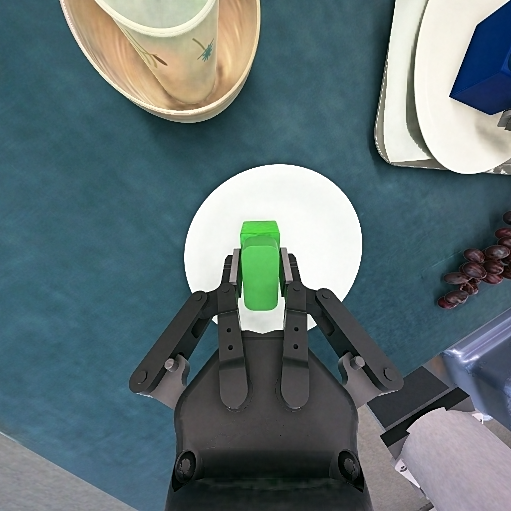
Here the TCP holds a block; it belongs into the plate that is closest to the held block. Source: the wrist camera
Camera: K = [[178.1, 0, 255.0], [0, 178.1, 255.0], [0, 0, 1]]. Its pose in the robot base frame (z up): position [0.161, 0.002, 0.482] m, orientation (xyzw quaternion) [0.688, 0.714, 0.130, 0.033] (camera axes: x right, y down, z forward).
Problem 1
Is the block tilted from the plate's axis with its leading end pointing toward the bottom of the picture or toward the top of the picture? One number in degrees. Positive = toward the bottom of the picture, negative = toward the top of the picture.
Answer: -13
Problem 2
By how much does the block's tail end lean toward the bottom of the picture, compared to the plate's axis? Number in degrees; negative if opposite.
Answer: 13
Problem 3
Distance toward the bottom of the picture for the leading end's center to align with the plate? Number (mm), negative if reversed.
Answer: 17.2
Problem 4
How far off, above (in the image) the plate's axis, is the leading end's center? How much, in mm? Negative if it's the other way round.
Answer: 17.2
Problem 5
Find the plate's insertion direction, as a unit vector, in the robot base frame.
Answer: [0.00, 0.00, -1.00]
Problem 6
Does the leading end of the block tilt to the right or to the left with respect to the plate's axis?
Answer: Right
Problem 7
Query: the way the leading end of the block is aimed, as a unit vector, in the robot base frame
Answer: [-0.23, 0.14, -0.96]
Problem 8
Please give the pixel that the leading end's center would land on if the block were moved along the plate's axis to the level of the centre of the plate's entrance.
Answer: (258, 248)
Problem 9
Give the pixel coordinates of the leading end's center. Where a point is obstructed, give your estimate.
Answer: (260, 250)
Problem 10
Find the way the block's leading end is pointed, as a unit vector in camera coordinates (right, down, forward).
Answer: [0.02, -0.44, 0.90]
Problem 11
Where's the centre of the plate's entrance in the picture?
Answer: (279, 262)
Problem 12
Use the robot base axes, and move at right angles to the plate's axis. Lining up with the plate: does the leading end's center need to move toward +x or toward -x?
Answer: +x
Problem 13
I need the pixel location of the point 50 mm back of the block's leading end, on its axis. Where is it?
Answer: (260, 276)
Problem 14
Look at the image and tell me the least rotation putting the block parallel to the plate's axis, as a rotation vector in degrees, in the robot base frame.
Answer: [-8, -13, 0]
